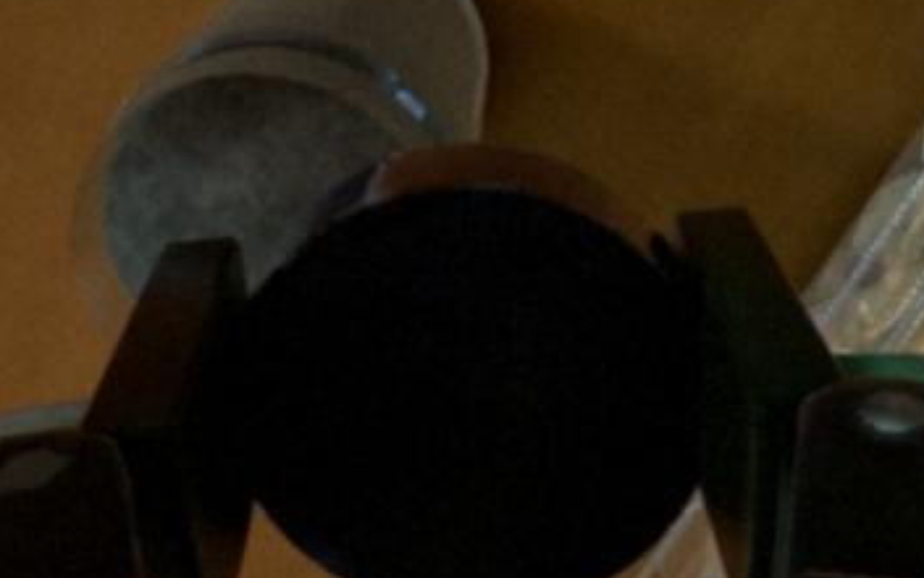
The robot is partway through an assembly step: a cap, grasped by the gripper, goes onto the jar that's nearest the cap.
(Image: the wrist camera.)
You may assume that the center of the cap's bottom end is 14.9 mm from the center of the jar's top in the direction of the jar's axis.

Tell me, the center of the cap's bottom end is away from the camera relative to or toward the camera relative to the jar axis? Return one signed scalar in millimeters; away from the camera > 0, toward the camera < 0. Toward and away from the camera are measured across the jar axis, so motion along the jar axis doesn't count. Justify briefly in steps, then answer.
Leading end at (473,357), jar at (274,235)
Gap along the axis ≈ 14.9 mm
Pushed straight on, it lands at (477,297)
Its miss has a component of 6.0 px away from the camera
Scale that way ≈ 8.49 px/mm
Offset = 6.0 / 8.49 = 0.7 mm
Answer: +0.7
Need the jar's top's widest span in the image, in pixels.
347
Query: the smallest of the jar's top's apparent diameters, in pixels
313
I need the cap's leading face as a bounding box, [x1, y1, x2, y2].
[249, 142, 700, 540]
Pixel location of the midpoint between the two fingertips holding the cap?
(464,311)
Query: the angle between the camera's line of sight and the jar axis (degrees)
23
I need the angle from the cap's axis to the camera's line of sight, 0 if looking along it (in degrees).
28
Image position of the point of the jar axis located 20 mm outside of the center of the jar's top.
(237,311)
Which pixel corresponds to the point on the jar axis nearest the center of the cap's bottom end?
(248,290)
